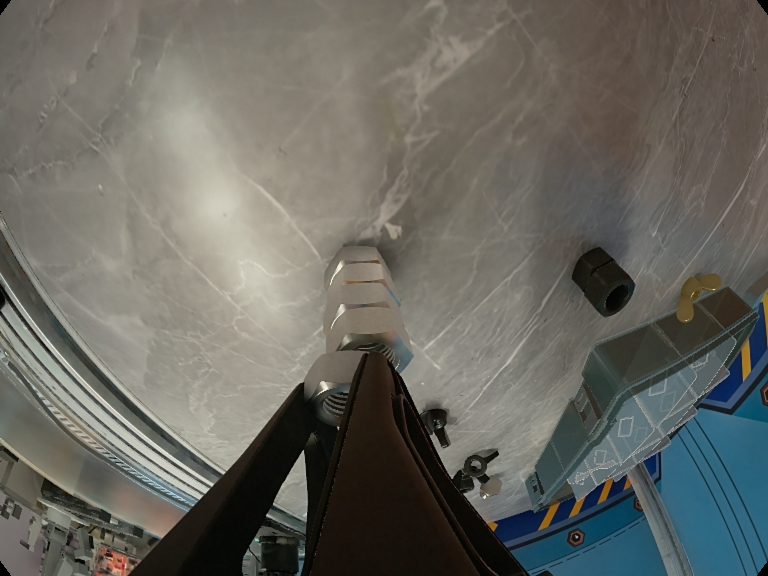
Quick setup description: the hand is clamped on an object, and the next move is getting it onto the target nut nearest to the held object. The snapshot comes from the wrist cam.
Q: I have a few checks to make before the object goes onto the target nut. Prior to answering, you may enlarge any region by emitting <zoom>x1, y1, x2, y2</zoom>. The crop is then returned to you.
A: <zoom>240, 240, 470, 470</zoom>
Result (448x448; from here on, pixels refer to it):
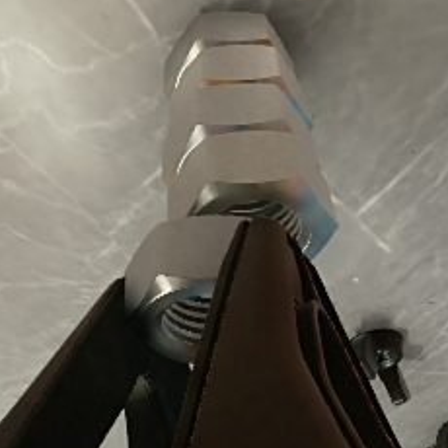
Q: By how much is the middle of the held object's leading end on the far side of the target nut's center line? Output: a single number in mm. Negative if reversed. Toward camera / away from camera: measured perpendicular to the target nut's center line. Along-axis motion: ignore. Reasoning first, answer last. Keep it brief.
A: Leading end at (209, 263), target nut at (253, 239)
Gap along the axis ≈ 1.3 mm
Pushed straight on, it lands at (209, 257)
Its miss has a component of 14.2 px further from the camera
Scale that way ≈ 4.17 px/mm
Offset = 14.2 / 4.17 = 3.4 mm
Final answer: 3.4
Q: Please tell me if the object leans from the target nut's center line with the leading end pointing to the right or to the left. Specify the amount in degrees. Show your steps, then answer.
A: Leading end at (209, 263)
10 mm back along its center line: (212, 317)
If it were straight, that would be at (213, 317)
The difference has a component of 0.4 px to the left
At about 6.99 px/mm, that's 0.4 / 6.99 = 0.1 mm
Its tail end leans asin(0.1 / 10) = 1° that way, so its leading end points to the right
Final answer: 1 degree right
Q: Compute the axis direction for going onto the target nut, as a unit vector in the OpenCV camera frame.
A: [-0.12, -0.59, 0.80]
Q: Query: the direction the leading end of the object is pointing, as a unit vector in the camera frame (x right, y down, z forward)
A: [-0.12, -0.59, 0.80]
